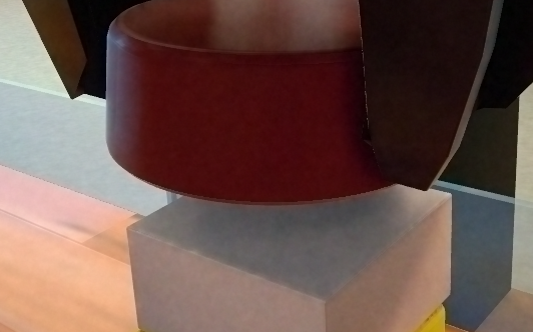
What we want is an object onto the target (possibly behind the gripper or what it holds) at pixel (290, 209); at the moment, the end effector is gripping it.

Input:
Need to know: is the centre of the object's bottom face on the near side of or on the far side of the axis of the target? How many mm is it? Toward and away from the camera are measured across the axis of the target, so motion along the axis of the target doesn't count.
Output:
far side, 3.1 mm
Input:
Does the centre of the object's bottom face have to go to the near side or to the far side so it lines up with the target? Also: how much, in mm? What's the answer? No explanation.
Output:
near side, 3.1 mm
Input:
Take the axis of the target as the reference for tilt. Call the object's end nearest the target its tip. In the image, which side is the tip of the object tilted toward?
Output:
Left
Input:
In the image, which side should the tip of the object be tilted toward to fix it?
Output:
Right
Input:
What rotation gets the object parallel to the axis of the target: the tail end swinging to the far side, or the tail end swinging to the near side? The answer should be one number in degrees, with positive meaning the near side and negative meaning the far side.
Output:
1
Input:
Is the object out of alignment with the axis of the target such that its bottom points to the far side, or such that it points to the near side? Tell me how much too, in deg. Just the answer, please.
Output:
near side, 1 degree
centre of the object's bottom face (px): [271, 138]
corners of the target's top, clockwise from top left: [122, 227], [267, 147], [455, 192], [325, 303]
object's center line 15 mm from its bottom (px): [270, 20]
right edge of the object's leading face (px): [438, 137]
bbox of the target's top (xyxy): [122, 147, 455, 303]
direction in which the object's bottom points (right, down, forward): [0.03, 0.96, 0.29]
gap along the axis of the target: 8.3 mm
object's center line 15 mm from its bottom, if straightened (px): [265, 20]
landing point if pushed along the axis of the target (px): [275, 199]
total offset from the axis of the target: 3.6 mm
